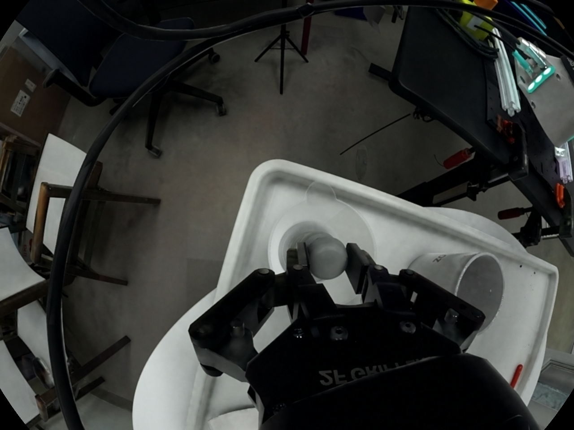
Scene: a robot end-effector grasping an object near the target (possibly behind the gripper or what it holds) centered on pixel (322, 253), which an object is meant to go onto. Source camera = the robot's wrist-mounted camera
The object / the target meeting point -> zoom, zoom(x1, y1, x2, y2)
zoom(270, 190, 370, 290)
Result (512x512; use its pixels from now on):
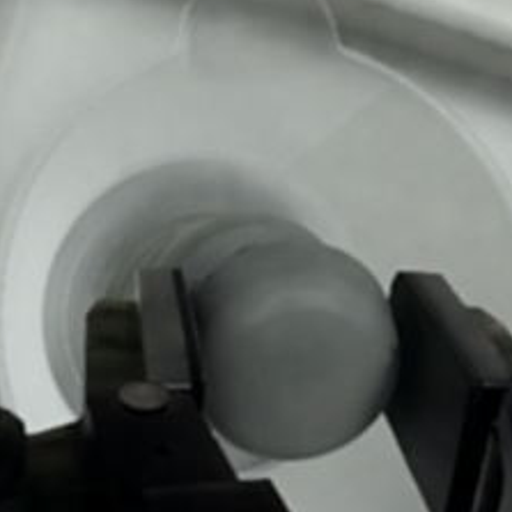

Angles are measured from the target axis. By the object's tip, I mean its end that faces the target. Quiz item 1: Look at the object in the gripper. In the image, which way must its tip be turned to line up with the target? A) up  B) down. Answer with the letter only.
B

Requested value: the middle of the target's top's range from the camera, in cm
18.0 cm

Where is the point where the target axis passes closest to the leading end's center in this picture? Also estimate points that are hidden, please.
(283, 325)

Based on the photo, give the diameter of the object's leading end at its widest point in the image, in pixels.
217 px

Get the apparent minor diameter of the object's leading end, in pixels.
190 px

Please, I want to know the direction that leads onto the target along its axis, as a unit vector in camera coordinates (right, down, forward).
[-0.04, 0.15, 0.99]

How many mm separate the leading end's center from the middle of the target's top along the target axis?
Can't tell exactly from nearly end-on: roughly 8 to 27 mm. A side view would settle it.

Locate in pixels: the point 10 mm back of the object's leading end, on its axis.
(298, 373)

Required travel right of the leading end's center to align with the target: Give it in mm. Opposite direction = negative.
-0.5

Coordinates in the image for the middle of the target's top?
(269, 324)

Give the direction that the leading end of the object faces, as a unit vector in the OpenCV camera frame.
[0.00, -0.27, 0.96]

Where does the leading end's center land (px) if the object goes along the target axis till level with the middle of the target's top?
(272, 339)

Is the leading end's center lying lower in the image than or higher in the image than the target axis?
lower

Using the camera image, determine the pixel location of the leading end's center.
(287, 341)
